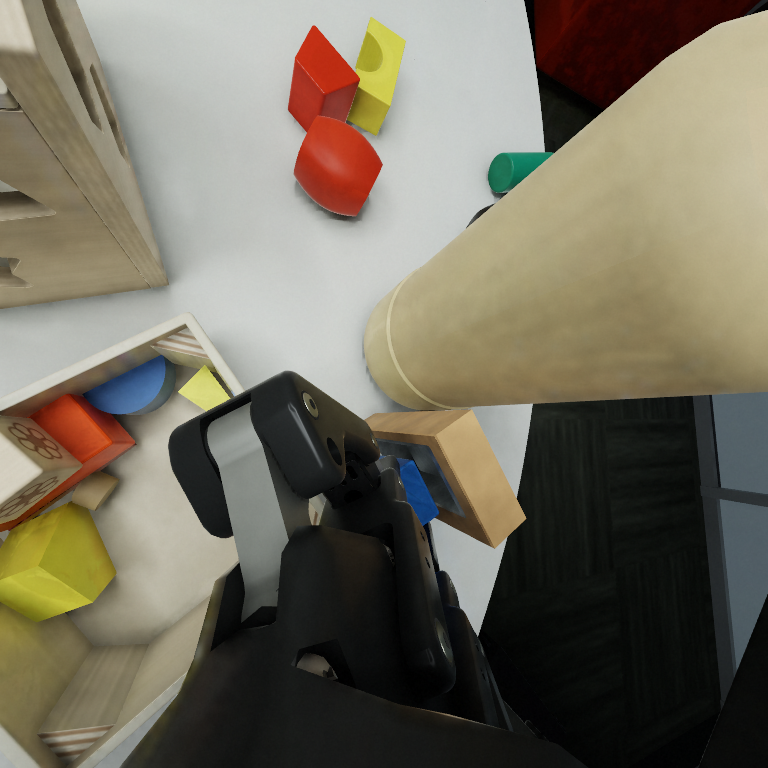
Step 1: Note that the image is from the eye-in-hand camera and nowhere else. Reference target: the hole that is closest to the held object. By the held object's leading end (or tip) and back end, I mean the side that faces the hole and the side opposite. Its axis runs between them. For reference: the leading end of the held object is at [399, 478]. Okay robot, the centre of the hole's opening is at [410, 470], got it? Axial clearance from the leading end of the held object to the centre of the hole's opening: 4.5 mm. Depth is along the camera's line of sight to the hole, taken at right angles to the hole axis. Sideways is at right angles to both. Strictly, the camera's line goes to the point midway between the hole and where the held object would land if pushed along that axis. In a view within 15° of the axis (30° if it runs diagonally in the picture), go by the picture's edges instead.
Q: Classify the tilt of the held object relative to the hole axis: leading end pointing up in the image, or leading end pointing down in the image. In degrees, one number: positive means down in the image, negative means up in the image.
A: 2
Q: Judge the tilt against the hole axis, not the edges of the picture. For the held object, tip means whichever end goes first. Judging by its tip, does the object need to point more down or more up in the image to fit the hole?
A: up
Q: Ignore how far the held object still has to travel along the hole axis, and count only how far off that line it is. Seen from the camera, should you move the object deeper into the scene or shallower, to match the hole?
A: Shallower
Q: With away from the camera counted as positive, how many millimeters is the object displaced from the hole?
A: 10 mm
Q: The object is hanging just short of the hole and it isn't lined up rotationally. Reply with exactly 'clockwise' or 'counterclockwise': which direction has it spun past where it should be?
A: counterclockwise
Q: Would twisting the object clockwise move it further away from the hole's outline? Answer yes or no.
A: No
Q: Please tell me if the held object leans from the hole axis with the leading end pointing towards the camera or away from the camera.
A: away
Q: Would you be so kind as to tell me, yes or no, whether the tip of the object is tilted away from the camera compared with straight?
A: Yes
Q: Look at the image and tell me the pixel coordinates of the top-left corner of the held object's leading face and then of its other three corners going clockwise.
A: [368, 452], [413, 459], [441, 513], [389, 493]
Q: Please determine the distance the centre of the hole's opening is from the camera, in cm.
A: 18.2 cm
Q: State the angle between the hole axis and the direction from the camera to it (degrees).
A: 72 degrees
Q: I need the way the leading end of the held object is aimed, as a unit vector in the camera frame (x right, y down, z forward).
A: [0.81, -0.43, 0.41]
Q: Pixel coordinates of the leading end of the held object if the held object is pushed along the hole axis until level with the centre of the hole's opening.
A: [405, 474]
